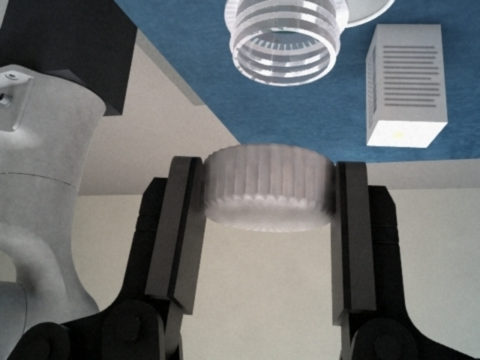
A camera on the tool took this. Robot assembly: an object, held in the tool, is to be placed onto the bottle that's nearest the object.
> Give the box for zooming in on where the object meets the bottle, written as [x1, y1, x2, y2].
[140, 0, 420, 280]
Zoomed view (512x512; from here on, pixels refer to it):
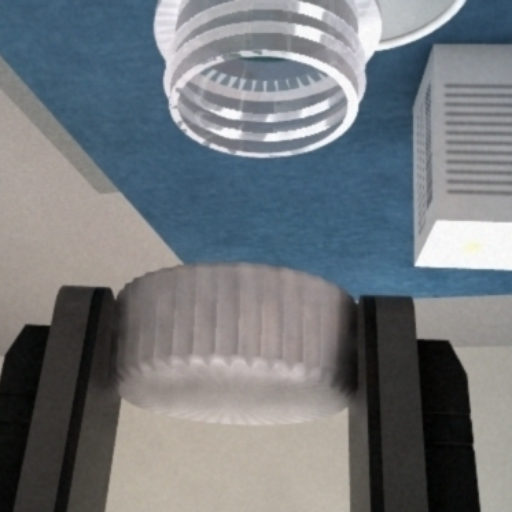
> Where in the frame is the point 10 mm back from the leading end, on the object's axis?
[233, 373]
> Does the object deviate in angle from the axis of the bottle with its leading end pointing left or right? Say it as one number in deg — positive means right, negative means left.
-1
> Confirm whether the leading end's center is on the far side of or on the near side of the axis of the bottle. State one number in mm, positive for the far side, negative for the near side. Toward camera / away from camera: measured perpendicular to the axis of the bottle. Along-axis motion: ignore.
2
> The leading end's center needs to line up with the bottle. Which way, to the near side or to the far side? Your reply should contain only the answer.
Near side
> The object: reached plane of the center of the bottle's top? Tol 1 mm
No
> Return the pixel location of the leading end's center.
[236, 310]
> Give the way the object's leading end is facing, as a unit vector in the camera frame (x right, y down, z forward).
[0.07, -0.94, 0.32]
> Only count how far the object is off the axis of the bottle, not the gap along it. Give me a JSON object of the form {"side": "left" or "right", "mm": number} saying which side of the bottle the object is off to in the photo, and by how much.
{"side": "left", "mm": 2}
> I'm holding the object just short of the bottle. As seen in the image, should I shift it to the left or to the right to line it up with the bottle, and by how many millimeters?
To the right, 2 mm
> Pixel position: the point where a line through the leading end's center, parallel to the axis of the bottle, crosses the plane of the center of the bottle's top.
[248, 118]
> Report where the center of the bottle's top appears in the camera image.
[262, 110]
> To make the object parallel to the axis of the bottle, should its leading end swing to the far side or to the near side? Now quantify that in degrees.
Near side, 1 degree
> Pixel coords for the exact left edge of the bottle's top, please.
[168, 106]
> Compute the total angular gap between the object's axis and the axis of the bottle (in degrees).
2 degrees
